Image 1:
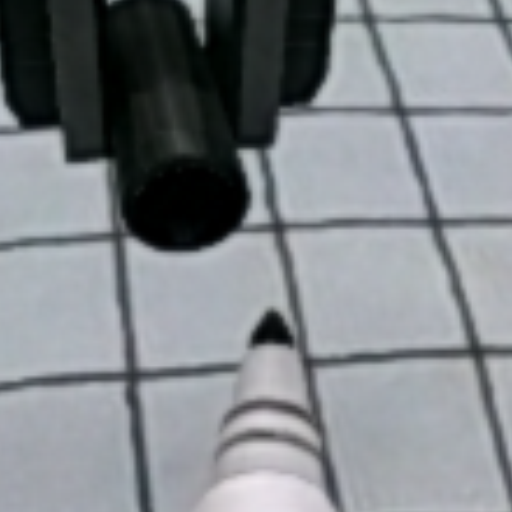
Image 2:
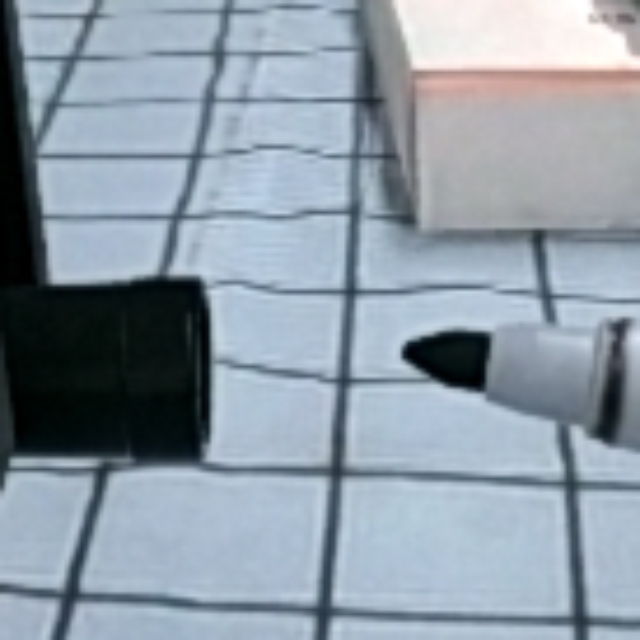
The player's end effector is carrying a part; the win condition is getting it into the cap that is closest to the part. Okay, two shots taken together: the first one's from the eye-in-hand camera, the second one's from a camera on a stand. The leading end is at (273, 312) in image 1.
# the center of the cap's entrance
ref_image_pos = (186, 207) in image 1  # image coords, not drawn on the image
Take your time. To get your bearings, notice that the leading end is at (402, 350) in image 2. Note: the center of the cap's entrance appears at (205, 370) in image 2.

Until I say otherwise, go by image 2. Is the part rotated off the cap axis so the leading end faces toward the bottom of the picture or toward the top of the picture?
up
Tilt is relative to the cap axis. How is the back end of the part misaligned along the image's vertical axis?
Tilted down
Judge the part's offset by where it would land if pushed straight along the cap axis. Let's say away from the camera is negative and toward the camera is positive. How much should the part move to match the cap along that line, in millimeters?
+8 mm
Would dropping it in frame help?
Yes
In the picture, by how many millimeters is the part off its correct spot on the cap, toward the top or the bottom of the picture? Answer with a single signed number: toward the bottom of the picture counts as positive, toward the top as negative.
-1 mm
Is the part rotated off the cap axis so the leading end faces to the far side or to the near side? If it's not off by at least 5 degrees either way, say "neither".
far side
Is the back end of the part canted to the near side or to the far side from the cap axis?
near side
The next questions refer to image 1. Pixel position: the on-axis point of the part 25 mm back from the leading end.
(267, 477)
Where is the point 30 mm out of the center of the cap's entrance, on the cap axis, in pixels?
(223, 373)
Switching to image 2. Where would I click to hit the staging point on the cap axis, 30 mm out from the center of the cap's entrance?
(551, 365)
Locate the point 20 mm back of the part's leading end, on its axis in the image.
(619, 382)
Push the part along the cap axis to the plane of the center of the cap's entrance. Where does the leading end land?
(213, 353)
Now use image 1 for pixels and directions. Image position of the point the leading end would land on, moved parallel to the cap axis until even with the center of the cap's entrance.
(249, 221)
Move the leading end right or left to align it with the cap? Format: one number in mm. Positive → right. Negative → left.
-7
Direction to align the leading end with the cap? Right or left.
left
